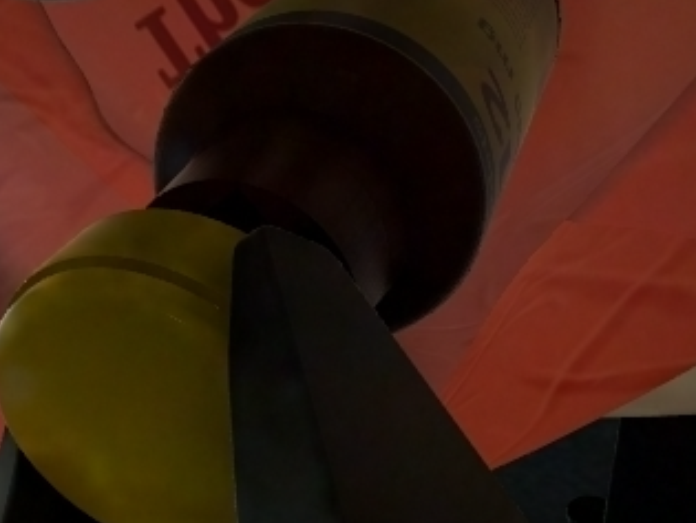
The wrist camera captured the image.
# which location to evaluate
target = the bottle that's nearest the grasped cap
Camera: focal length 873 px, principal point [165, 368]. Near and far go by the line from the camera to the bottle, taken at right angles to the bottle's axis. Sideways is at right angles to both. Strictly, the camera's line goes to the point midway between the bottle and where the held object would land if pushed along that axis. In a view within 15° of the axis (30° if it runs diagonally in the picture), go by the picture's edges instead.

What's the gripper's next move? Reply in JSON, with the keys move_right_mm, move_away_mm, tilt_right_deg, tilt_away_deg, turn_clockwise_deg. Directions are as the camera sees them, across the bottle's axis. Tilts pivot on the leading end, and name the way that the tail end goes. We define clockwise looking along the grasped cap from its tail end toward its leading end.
{"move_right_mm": -0.2, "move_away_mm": -3.4, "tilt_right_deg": 0, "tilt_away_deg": -1, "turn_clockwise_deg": 0}
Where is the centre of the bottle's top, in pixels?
[236, 295]
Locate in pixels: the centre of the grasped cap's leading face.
[192, 357]
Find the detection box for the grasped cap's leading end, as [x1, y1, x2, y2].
[51, 208, 354, 479]
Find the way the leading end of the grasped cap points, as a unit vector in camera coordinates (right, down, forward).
[0.44, -0.60, 0.67]
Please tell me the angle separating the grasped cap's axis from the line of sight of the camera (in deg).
46°
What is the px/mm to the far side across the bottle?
6.1
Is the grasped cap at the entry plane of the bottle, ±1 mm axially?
no
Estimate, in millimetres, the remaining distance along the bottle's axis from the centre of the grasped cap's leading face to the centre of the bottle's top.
9.7 mm
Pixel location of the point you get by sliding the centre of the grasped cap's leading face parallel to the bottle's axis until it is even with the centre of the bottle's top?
[225, 312]
